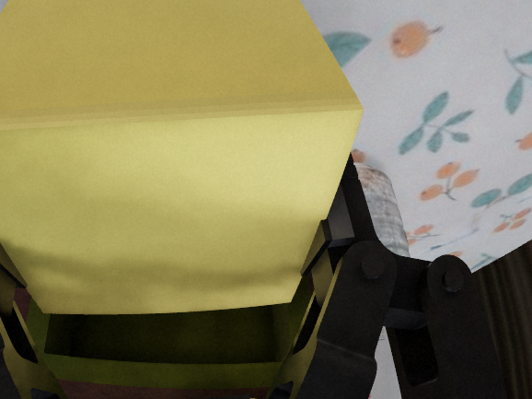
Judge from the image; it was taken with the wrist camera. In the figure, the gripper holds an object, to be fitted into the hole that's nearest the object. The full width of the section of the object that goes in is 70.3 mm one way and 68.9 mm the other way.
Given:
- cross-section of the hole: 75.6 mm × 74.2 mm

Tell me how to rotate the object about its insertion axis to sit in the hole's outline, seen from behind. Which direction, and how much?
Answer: Clockwise, 4.4 degrees
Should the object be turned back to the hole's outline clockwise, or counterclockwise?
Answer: clockwise
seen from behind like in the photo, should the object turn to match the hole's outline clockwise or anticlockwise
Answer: clockwise
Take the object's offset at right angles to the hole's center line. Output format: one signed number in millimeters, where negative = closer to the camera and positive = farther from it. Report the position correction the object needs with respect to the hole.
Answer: -9.3
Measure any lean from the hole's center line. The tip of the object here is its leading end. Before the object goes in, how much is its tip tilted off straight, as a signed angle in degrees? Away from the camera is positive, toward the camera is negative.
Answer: -6.5°
